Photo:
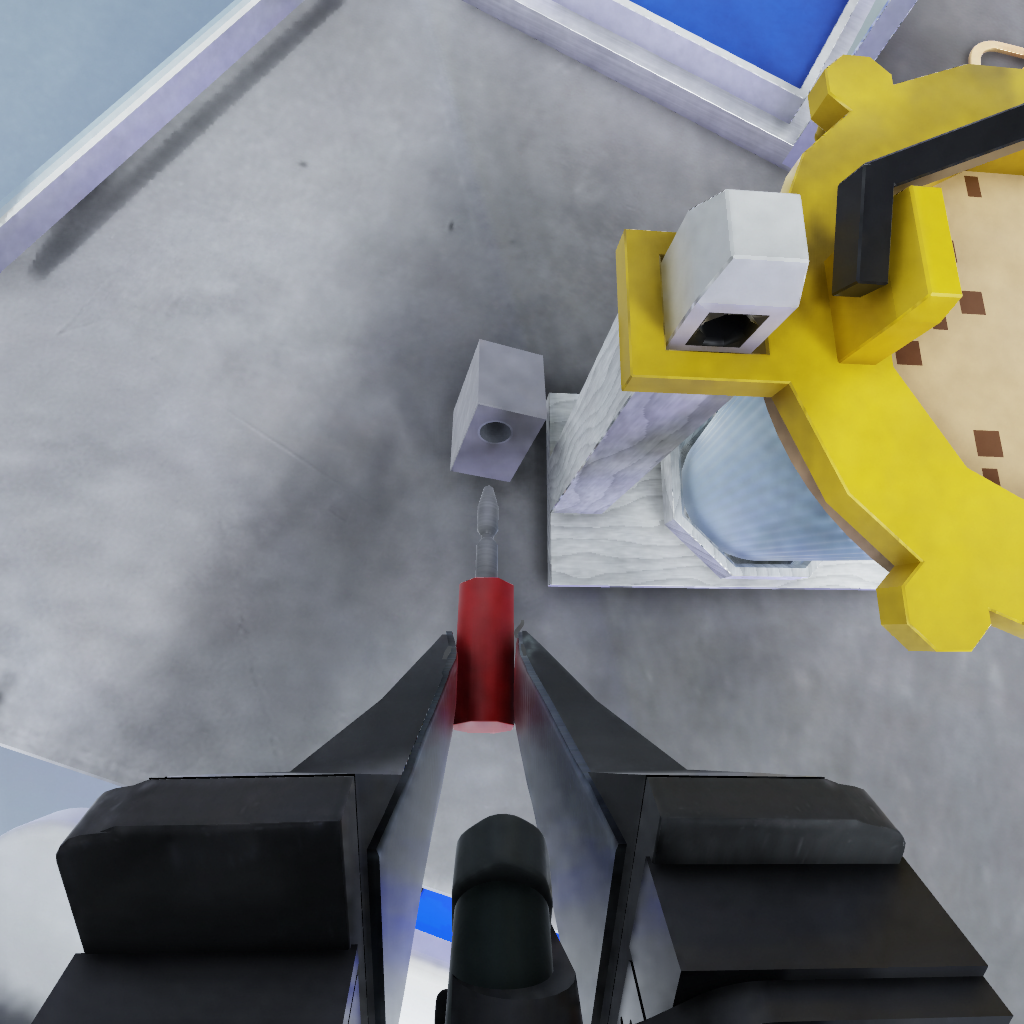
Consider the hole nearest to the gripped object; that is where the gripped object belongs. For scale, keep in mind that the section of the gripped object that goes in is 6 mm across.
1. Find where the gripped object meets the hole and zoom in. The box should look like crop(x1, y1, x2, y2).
crop(370, 380, 600, 610)
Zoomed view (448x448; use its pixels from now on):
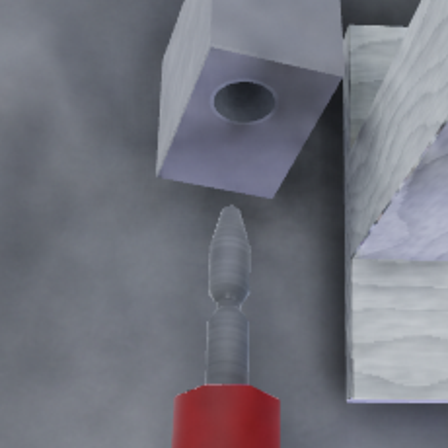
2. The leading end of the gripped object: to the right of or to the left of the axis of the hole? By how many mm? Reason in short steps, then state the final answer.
Leading end at (230, 209), hole at (244, 102)
Gap along the axis ≈ 23.8 mm
Pushed straight in, it lands at (232, 90)
Its miss has a component of 12.3 px left
Scale that way ≈ 6.08 px/mm
Offset = 12.3 / 6.08 = 2.0 mm
So: left, 2.0 mm
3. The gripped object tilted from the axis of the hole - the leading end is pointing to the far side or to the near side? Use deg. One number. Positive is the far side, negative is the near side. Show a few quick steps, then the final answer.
Leading end at (230, 209)
30 mm back along its center line: (226, 390)
If it were straight, that would be at (229, 390)
The difference has a component of 0.4 px to the far side
At about 3.17 px/mm, that's 0.4 / 3.17 = 0.1 mm
Its tail end leans asin(0.1 / 30) = 0° that way
So: 0
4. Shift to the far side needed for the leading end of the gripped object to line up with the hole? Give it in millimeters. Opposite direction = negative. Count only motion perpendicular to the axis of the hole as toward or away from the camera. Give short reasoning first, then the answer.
Leading end at (230, 209), hole at (244, 102)
Gap along the axis ≈ 23.8 mm
Pushed straight in, it lands at (232, 90)
Its miss has a component of 11.7 px to the near side
Scale that way ≈ 4.04 px/mm
Offset = 11.7 / 4.04 = 2.9 mm
So: 2.9
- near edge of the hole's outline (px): (244, 81)
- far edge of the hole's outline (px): (244, 122)
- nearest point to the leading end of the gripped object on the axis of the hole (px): (244, 220)
